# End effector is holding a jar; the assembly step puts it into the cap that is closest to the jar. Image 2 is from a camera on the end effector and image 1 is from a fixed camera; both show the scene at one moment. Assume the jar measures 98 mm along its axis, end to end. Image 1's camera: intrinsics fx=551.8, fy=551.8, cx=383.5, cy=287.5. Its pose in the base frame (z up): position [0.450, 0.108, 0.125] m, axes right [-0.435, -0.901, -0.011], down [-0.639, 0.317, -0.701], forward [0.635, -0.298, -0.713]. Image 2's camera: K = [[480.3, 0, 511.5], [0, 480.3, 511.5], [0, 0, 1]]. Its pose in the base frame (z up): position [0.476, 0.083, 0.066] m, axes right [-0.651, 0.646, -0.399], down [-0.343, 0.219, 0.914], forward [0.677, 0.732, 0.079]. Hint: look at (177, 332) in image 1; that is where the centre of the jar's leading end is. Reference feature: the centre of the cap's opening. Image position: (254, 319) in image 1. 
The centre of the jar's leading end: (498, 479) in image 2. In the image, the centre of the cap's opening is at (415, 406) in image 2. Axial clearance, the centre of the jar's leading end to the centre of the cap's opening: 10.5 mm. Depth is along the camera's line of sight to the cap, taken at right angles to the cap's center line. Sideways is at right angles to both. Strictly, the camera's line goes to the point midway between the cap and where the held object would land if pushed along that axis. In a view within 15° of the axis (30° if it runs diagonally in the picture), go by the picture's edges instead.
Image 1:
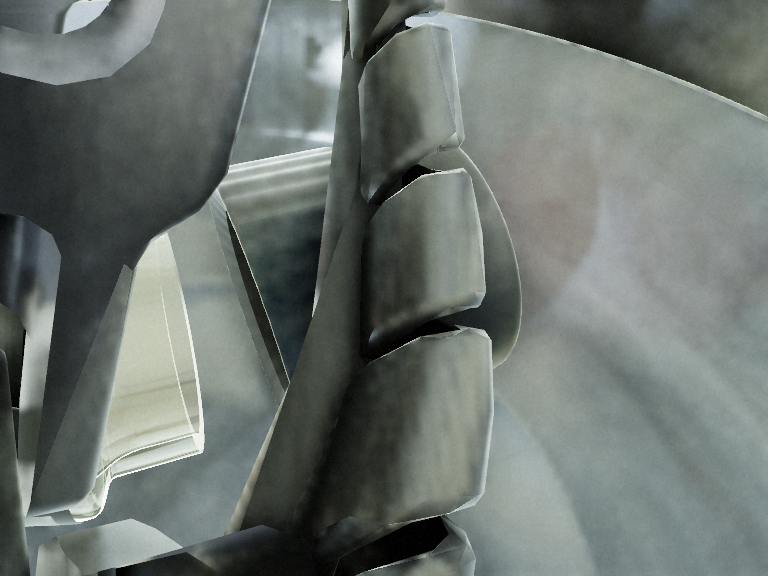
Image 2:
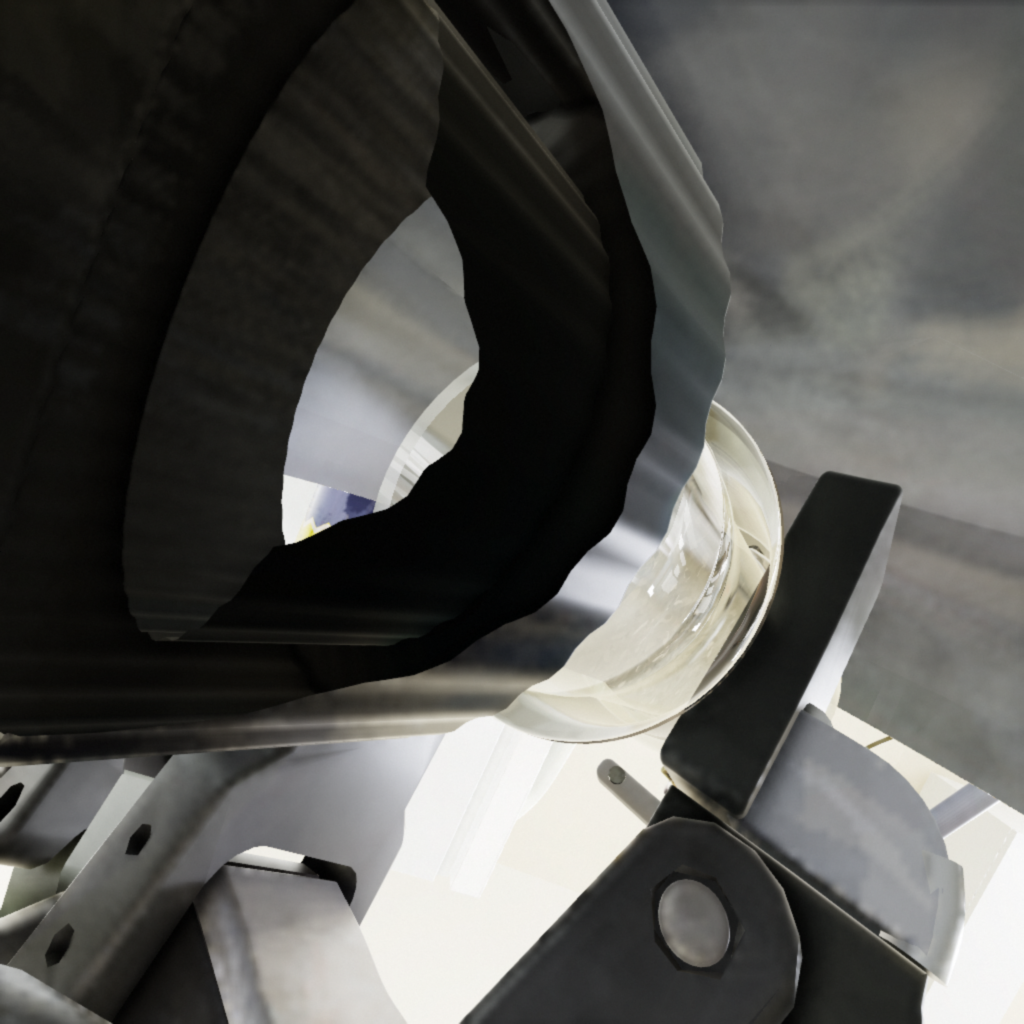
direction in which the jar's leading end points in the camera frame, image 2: [-0.55, -0.40, -0.74]
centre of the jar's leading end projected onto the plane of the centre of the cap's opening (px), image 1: (251, 307)
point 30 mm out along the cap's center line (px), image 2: (615, 502)
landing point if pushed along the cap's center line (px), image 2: (402, 441)
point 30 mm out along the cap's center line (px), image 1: (32, 395)
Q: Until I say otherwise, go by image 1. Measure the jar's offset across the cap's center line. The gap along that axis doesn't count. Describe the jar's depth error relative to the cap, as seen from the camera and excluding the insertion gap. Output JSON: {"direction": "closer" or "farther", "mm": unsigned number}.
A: {"direction": "closer", "mm": 2}
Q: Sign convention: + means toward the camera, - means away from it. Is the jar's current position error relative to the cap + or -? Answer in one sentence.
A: The error is +.
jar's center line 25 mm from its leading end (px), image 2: (609, 568)
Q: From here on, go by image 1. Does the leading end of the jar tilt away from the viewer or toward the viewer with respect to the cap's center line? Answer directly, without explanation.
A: away
